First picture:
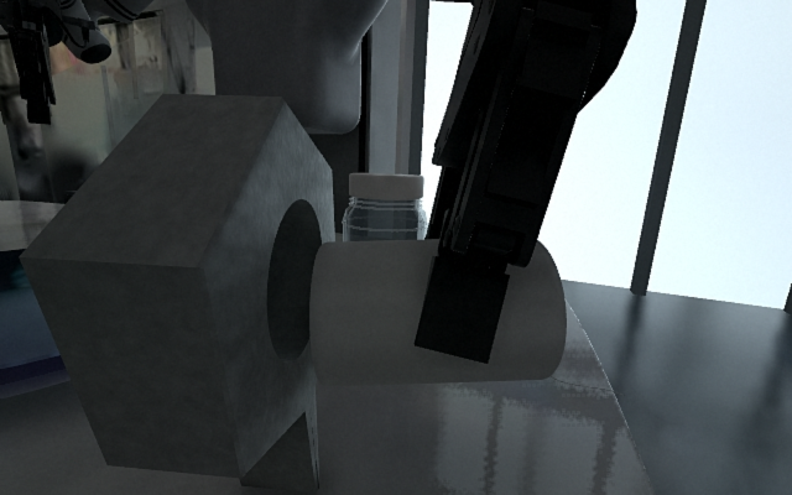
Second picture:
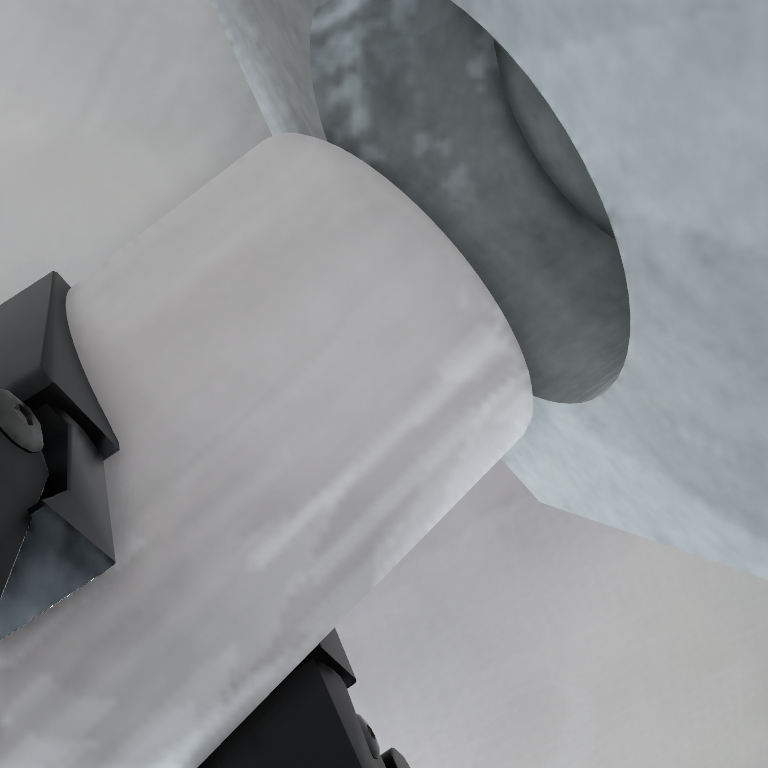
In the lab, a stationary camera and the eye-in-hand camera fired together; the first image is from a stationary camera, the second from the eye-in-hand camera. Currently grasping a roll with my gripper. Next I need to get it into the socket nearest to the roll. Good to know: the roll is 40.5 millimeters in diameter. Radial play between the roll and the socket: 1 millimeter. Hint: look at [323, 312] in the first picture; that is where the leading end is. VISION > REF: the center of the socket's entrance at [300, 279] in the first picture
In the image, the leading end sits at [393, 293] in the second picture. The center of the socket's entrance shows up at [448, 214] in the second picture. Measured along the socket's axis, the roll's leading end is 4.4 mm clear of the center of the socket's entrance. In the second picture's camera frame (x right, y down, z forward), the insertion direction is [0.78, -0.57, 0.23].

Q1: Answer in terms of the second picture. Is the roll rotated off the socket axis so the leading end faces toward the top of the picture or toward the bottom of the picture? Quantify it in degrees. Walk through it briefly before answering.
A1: Leading end at [393, 293]
30 mm back along its center line: [175, 487]
If it were straight, that would be at [154, 460]
The difference has a component of 33.5 px toward the bottom of the picture
At about 10.27 px/mm, that's 33.5 / 10.27 = 3.3 mm
Its back end leans asin(3.3 / 30) = 6° that way, so its leading end points toward the top of the picture
Answer: 6 deg up
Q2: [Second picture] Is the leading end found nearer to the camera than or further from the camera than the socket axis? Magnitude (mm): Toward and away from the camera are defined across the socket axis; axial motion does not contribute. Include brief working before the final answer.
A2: The second picture: leading end at [393, 293], socket at [448, 214]
The first picture: leading end at [323, 312], socket at [300, 279]
Let g be the gap along the axis, d the offset away from the second picture's camera, and s the offset downward in the second picture
s ≈ 3.3 mm
In the second picture it looks 9.4 mm out along the axis: 0.91 g + 0.42 d - 0.01 s = 9.4
In the first picture it looks 9.0 mm across the axis (down is positive): 0.84 d - 0.54 s = 9.0
Solving: g = 4.4 mm, d = 12.8 mm
Answer: 12.8 mm further
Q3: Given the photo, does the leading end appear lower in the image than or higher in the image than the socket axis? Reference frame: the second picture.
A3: lower
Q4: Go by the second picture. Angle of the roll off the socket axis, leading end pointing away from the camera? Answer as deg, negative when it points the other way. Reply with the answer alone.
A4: 2
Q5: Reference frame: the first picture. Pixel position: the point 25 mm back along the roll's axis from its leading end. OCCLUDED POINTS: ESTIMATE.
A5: [410, 309]
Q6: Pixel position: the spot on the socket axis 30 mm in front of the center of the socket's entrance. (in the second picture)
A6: [168, 405]
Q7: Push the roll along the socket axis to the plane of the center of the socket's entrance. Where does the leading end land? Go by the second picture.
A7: [425, 271]
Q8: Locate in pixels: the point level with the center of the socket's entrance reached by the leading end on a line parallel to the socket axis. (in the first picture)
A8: [308, 311]
